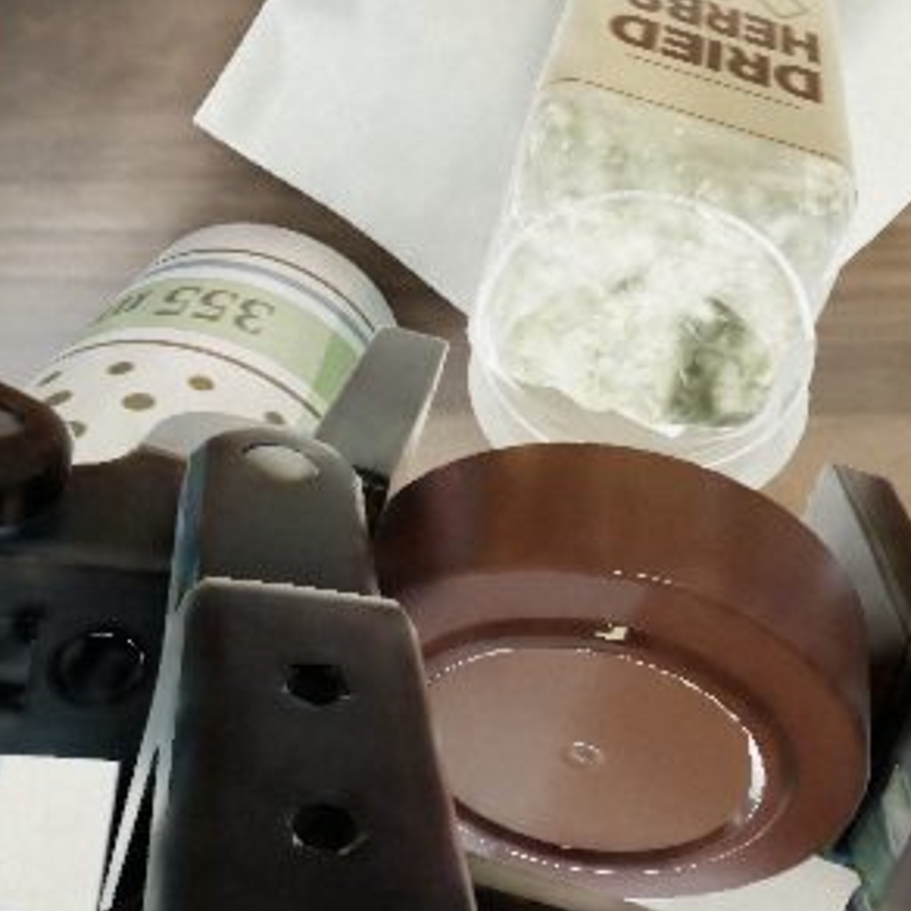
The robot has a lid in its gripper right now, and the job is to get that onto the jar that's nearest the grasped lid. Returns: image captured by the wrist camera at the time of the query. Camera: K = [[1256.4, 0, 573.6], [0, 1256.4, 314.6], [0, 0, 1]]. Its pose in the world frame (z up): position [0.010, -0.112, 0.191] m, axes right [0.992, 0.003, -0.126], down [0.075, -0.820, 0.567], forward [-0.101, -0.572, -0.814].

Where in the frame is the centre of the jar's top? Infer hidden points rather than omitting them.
[636, 396]
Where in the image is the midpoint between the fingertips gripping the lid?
[605, 481]
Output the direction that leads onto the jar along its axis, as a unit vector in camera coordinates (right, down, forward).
[0.13, -0.57, 0.81]
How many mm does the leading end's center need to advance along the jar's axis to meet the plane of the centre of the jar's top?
36.1 mm
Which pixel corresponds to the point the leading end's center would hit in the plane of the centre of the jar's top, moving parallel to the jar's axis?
[637, 377]
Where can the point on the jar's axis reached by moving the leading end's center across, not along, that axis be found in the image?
[601, 651]
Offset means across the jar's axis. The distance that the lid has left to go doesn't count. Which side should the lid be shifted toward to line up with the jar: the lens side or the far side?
the far side
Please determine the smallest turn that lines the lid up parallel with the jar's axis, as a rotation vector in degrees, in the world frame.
[-2, 1, 0]
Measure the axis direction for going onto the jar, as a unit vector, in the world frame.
[0.00, 0.00, -1.00]
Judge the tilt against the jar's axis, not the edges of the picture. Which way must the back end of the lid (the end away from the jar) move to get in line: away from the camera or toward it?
Toward it
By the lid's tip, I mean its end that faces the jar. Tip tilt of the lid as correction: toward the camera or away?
As correction, the tip should be tilted 2° away from the camera.
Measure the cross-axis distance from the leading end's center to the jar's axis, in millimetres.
2.6
